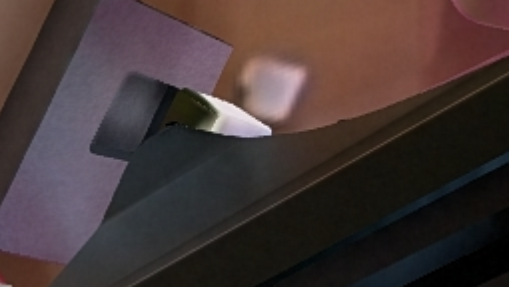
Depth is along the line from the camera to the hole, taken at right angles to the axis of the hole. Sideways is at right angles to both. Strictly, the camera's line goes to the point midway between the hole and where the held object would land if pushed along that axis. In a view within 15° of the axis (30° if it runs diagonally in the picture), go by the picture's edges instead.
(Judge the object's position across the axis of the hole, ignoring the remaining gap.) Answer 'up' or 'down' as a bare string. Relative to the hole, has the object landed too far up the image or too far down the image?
up

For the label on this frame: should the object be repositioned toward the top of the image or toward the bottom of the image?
Bottom

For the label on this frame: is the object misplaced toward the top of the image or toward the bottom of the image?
Top

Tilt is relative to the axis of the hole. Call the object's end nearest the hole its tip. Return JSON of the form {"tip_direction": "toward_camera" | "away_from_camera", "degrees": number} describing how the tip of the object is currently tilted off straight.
{"tip_direction": "toward_camera", "degrees": 4.2}

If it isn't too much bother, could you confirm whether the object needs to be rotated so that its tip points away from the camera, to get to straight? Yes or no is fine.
Yes
